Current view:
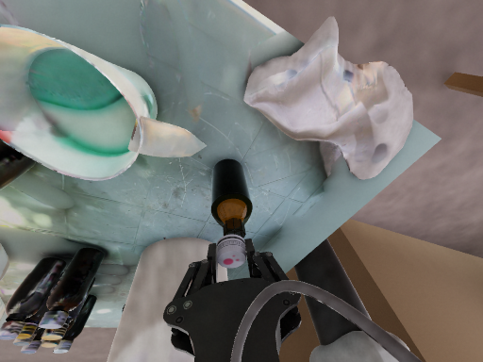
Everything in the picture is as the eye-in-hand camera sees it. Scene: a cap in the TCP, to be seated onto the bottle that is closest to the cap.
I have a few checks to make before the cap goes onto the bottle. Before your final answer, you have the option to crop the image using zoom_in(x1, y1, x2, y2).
zoom_in(210, 220, 310, 320)
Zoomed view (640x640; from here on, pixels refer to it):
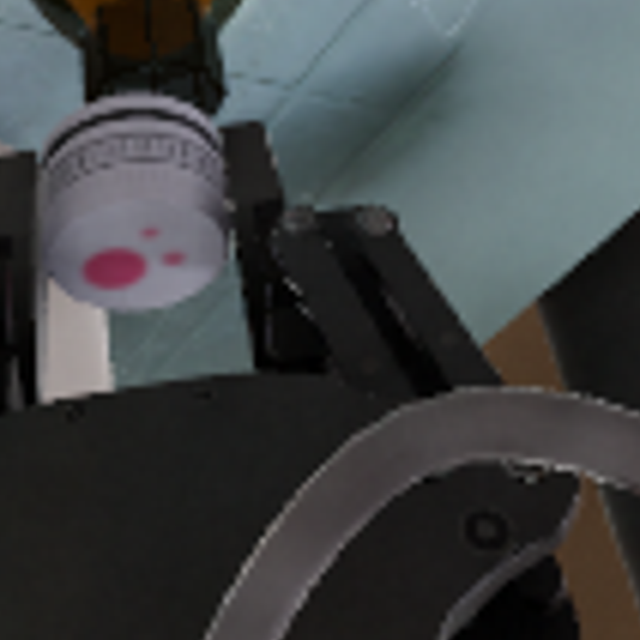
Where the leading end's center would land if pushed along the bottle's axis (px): [128, 119]
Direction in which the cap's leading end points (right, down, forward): [-0.11, -0.54, 0.84]
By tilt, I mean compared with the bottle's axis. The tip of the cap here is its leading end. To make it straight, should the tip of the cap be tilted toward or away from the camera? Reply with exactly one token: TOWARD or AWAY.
TOWARD
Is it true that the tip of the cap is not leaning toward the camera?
Yes
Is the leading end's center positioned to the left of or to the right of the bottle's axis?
Left
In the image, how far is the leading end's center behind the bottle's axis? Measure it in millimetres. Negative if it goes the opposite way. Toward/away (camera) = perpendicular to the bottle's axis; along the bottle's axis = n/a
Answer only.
3.6
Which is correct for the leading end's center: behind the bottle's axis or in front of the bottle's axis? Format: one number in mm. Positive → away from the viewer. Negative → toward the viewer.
3.6
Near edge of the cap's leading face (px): [124, 94]
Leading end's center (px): [131, 156]
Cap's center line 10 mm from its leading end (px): [134, 208]
